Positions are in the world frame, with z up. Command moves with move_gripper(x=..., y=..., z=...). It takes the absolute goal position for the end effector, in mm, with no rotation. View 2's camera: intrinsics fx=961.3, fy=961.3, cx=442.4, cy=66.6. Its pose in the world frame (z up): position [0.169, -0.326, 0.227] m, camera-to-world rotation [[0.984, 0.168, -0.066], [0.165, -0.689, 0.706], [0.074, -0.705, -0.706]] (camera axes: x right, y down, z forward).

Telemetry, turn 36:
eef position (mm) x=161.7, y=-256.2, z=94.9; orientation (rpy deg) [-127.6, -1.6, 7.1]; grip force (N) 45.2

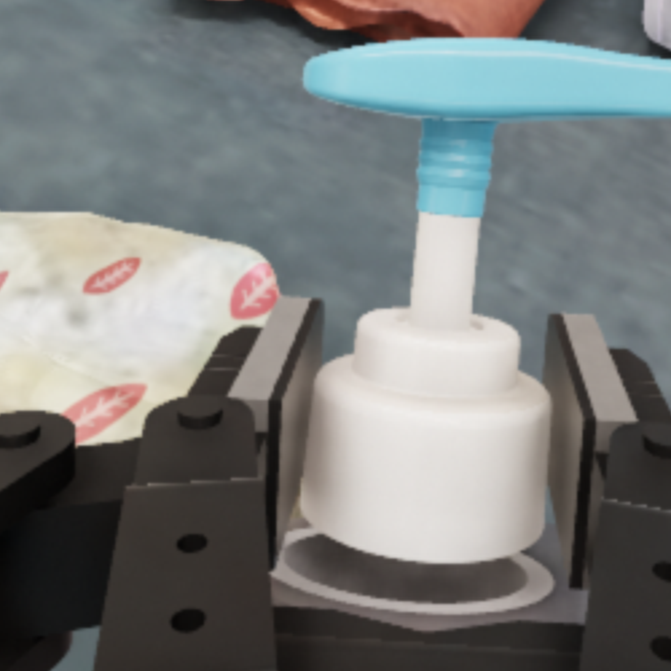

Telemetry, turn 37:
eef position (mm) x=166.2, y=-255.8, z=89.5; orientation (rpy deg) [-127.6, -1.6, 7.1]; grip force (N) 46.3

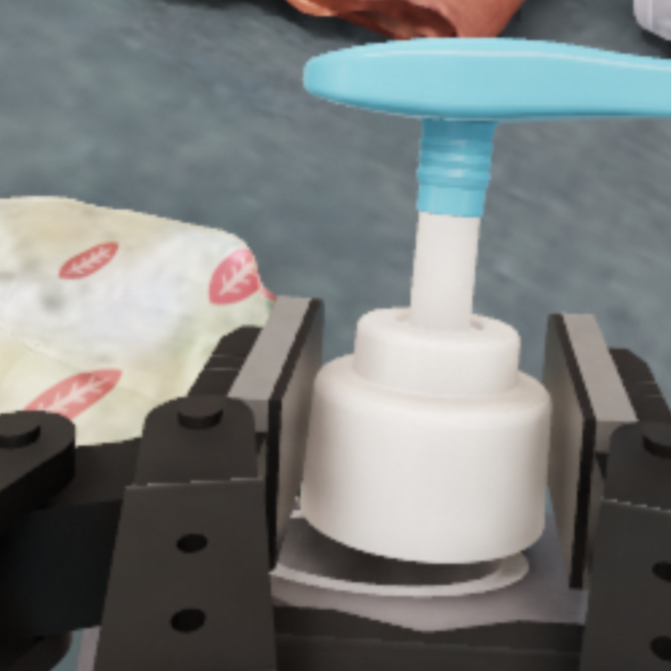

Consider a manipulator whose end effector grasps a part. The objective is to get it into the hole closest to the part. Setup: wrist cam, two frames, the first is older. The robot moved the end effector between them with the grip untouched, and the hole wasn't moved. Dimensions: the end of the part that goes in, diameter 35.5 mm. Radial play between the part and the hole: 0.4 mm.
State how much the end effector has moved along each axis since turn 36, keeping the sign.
x=4.5, y=0.4, z=-5.4
